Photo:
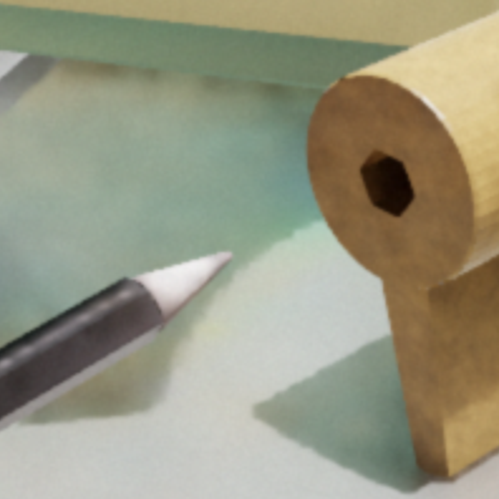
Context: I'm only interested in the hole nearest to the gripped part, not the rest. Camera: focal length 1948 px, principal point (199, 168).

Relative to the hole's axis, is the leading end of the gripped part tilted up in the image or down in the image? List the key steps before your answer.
Leading end at (230, 254)
20 mm back along its center line: (86, 338)
If it were straight, that would be at (88, 321)
The difference has a component of 14.2 px down in the image
At about 9.73 px/mm, that's 14.2 / 9.73 = 1.5 mm
Its rear end leans asin(1.5 / 20) = 4° that way, so its leading end points up in the image
So: up

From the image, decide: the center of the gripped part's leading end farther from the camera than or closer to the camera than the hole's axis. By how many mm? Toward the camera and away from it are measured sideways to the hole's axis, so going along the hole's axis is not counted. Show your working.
Leading end at (230, 254), hole at (386, 183)
Gap along the axis ≈ 26.4 mm
Pushed straight in, it lands at (393, 177)
Its miss has a component of 8.7 px closer to the camera
Scale that way ≈ 5.73 px/mm
Offset = 8.7 / 5.73 = 1.5 mm
So: closer, 1.5 mm

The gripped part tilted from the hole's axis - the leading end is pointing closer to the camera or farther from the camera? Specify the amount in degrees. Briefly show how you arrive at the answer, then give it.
If it were straight, the gripped part would be seen about 53° from end-on
It's seen about 59° from end-on
Its rear end leans 59 - 53 = 6° farther from the camera, so its leading end points closer to the camera
So: closer, 6°

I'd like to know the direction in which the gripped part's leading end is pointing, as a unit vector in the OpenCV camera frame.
[0.75, -0.41, 0.52]

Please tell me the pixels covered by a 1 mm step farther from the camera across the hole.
5.7

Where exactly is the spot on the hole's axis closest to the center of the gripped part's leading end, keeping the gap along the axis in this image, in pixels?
(223, 260)
